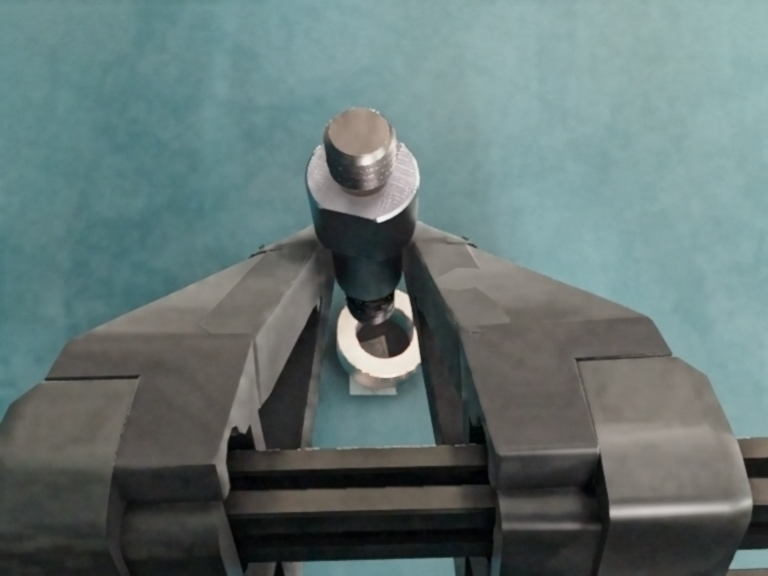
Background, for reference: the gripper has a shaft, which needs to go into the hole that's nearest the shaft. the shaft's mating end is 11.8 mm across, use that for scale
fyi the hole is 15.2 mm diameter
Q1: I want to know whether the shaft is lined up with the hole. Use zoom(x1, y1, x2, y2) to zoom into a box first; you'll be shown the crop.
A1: zoom(280, 220, 490, 430)
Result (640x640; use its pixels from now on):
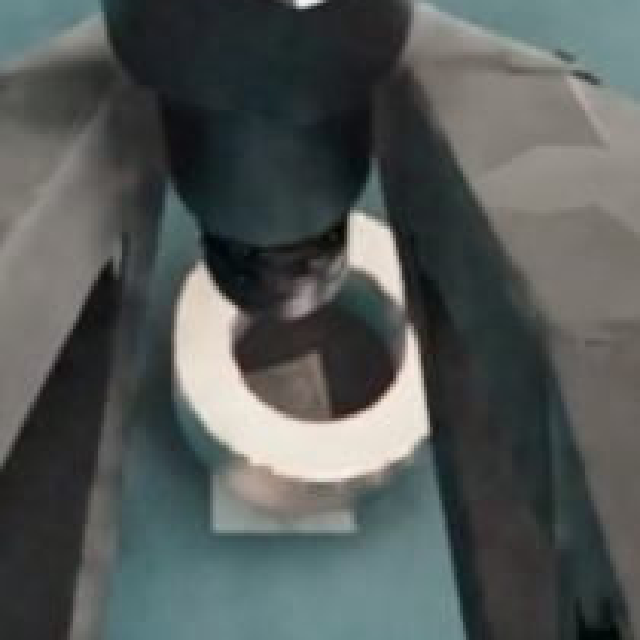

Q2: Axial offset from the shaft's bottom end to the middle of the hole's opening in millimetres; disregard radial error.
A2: 16 mm

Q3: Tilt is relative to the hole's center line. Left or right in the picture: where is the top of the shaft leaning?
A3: Left

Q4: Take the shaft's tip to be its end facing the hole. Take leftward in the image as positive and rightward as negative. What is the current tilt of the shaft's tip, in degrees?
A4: -4°

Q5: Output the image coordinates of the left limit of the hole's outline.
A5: (229, 327)

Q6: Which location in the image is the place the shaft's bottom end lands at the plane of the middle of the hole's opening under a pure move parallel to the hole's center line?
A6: (270, 338)

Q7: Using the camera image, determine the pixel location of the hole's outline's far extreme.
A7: (328, 258)

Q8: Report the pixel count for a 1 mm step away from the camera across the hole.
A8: 10.7

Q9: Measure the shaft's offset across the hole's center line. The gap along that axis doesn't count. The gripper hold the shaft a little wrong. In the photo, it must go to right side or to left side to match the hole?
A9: Right side

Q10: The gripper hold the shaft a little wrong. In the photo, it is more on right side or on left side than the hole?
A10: Left side

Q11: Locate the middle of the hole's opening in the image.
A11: (318, 339)

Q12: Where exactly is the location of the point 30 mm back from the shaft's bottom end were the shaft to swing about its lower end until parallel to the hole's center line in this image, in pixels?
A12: (297, 77)

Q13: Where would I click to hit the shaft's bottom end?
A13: (278, 261)
